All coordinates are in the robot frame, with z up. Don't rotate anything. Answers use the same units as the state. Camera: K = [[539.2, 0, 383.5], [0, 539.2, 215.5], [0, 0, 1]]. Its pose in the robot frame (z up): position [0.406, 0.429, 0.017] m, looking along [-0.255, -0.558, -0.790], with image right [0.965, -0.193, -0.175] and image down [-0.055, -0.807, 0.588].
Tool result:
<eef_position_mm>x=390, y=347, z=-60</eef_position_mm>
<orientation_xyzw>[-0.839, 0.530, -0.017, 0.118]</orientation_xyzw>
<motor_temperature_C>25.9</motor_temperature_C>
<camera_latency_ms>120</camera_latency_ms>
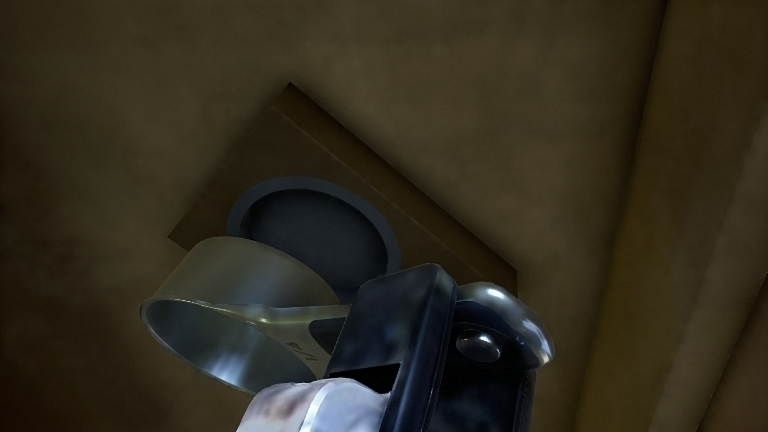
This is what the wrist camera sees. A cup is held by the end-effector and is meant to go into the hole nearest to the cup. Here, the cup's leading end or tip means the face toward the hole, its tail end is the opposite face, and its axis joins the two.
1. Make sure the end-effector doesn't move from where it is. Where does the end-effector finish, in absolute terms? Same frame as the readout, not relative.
x=390, y=347, z=-60
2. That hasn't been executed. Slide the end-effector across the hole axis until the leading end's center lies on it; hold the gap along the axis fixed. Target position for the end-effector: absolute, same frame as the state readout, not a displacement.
x=395, y=339, z=-60
